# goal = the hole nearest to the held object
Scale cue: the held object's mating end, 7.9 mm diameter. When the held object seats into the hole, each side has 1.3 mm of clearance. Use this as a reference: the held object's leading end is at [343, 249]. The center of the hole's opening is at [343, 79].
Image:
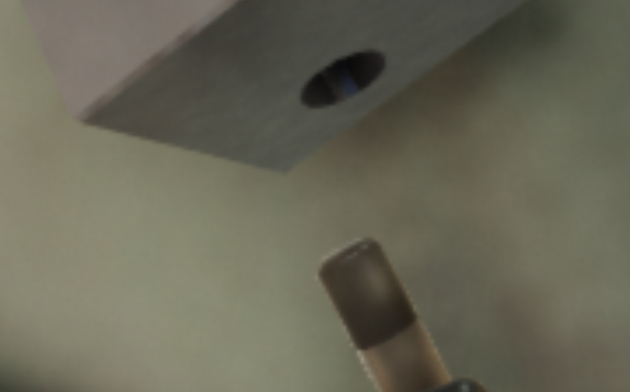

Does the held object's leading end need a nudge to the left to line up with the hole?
no

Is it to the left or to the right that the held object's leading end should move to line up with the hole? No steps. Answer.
right

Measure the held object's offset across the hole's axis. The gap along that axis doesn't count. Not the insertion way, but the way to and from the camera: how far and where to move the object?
6.4 mm closer to the camera

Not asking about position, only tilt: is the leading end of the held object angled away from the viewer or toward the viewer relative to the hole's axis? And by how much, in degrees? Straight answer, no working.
toward, 25°
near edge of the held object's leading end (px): [344, 254]
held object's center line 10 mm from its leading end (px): [385, 329]
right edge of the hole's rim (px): [385, 57]
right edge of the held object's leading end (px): [375, 232]
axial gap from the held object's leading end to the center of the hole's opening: 15.2 mm
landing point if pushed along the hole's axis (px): [285, 136]
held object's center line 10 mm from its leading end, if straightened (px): [384, 329]
